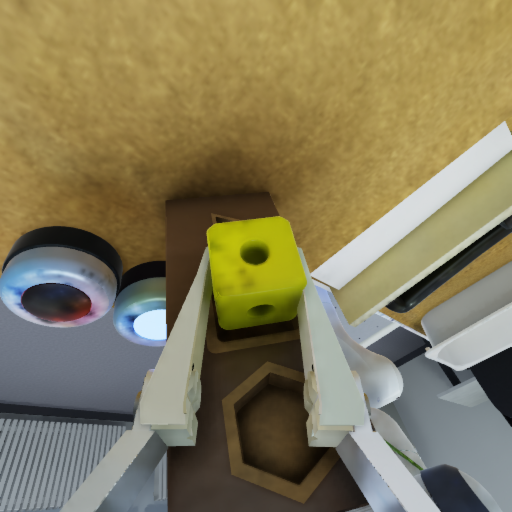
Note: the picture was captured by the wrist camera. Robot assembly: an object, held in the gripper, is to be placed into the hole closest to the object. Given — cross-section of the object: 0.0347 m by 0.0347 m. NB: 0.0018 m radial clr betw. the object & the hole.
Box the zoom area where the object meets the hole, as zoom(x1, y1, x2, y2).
zoom(150, 170, 350, 370)
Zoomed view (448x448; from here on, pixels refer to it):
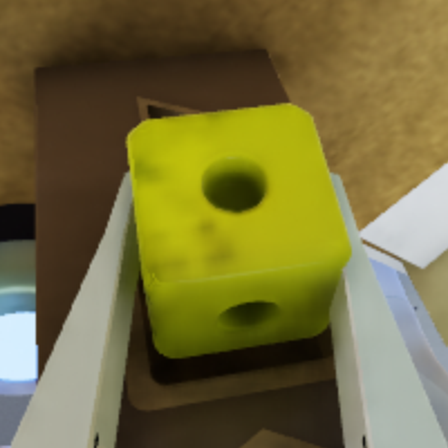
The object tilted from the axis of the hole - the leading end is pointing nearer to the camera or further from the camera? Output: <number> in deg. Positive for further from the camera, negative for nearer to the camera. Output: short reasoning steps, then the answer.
Leading end at (229, 274)
30 mm back along its center line: (233, 197)
If it were straight, that would be at (234, 169)
The difference has a component of 25.1 px nearer to the camera
At about 3.81 px/mm, that's 25.1 / 3.81 = 6.6 mm
Its tail end leans asin(6.6 / 30) = 13° that way, so its leading end points further from the camera
=> +13
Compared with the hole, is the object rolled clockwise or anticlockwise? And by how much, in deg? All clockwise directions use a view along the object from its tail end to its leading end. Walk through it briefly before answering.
Across its leading end, its midline runs from (149, 286) to (307, 263)
Matched to the hole, that would run from (149, 288) to (307, 261)
So it's rolled about 1° clockwise
=> 1° clockwise
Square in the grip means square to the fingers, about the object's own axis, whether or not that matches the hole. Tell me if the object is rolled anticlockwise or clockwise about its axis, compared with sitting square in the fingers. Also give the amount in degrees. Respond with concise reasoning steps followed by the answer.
Across its leading end, its midline runs from (149, 286) to (307, 263)
Square in the fingers, that would run from (149, 273) to (309, 276)
So it's rolled about 10° anticlockwise
=> 10° anticlockwise
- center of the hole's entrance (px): (229, 295)
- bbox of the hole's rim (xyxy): [131, 222, 339, 387]
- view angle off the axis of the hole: 38°
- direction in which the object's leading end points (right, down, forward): [-0.03, 0.55, 0.83]
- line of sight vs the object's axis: 27°
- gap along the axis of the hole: 6.9 mm
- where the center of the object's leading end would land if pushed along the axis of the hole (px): (228, 294)
